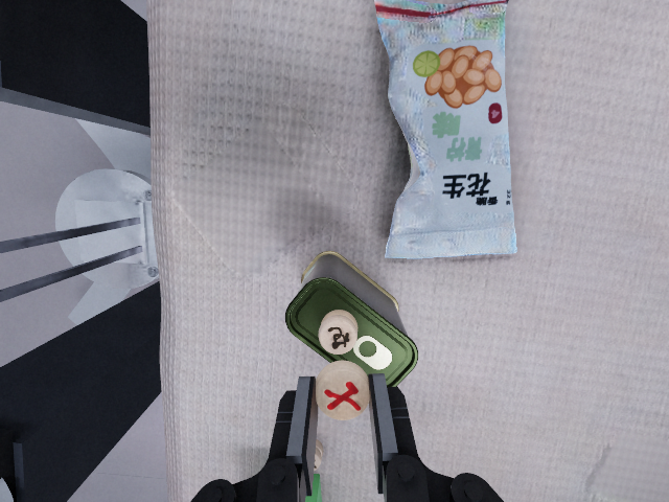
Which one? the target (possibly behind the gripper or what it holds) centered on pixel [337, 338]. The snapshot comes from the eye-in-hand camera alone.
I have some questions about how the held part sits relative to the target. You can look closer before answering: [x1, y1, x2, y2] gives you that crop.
[240, 260, 420, 440]
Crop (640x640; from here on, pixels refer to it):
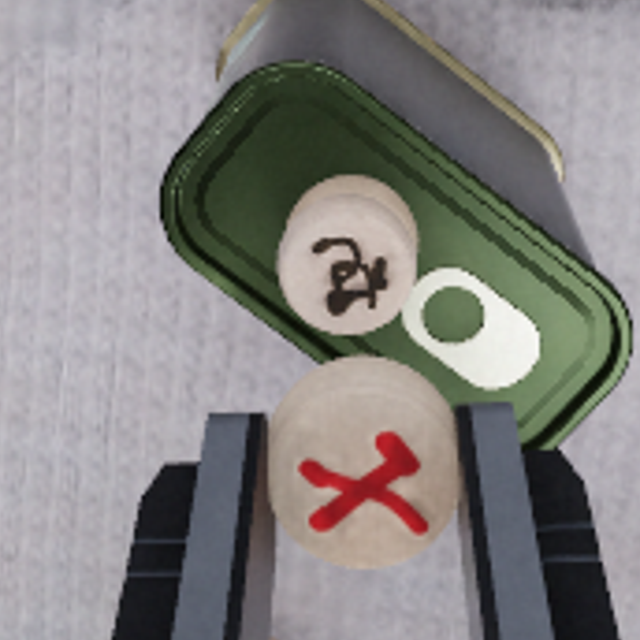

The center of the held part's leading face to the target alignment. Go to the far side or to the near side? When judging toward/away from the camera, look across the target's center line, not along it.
Far side

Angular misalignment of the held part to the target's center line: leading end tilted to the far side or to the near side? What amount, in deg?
Far side, 4°

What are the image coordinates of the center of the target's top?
(346, 276)

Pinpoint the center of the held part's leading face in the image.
(363, 439)

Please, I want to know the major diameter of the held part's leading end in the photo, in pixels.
186 px

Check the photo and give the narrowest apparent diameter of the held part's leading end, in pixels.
174 px

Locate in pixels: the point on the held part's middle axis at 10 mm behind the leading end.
(363, 482)

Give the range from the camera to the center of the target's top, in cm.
22.0 cm

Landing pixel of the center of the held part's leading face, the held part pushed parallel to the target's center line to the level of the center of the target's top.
(365, 245)

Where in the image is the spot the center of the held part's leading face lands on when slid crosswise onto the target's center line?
(337, 480)

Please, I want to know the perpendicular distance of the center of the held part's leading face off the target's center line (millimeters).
7 mm
